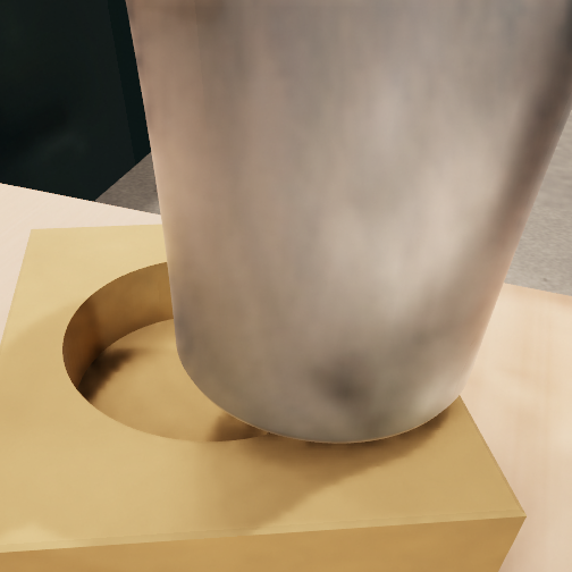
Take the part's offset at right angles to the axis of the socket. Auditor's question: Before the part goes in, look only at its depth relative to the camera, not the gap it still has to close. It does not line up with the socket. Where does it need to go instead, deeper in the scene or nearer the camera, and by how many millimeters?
Deeper in the scene, 7 mm
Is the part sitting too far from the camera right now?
No
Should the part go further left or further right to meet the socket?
left
